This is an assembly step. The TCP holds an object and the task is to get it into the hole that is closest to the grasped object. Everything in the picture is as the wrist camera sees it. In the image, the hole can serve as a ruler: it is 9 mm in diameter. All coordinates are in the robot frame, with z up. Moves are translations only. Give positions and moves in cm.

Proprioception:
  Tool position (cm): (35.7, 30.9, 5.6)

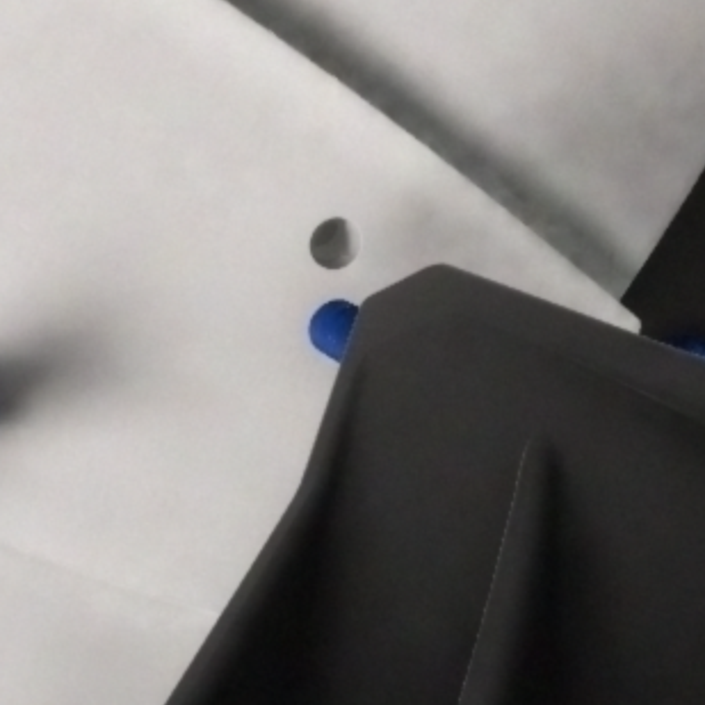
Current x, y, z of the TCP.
(35.7, 30.9, 5.6)
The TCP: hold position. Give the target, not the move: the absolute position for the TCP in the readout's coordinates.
(35.7, 30.9, 5.6)
